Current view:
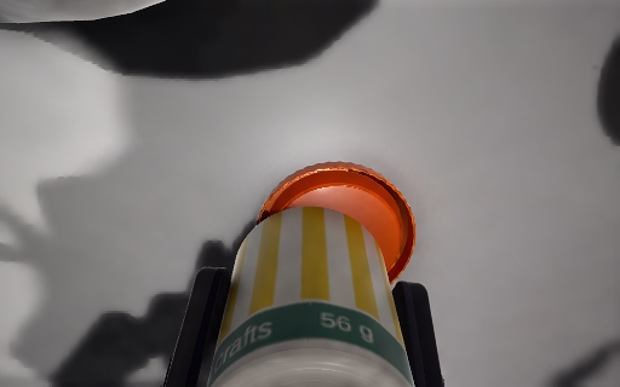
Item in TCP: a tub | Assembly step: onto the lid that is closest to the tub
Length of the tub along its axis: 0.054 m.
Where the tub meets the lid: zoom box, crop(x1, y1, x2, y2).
crop(60, 47, 400, 387)
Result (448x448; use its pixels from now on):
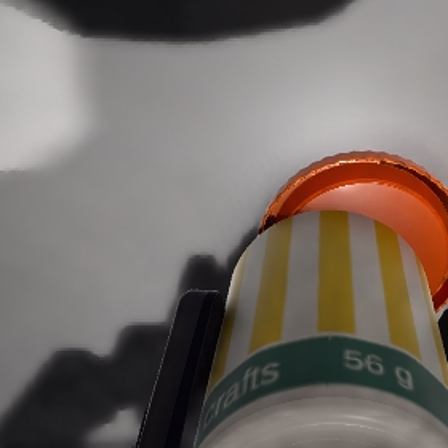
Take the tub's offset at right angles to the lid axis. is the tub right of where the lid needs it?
no
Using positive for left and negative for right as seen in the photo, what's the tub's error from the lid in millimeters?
+9 mm
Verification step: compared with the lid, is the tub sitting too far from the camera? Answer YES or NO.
YES
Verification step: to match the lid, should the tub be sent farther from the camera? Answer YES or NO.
NO
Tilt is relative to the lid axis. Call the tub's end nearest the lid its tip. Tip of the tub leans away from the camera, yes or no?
Yes
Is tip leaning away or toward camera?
away
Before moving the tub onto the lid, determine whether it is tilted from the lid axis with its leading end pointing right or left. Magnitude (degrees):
0 degrees
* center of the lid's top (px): [363, 260]
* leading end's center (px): [329, 303]
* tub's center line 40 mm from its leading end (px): [330, 441]
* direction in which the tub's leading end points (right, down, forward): [0.00, -0.29, 0.96]
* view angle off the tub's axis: 30 degrees
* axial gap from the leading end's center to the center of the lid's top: 7 mm
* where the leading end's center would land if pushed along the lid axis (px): [328, 285]
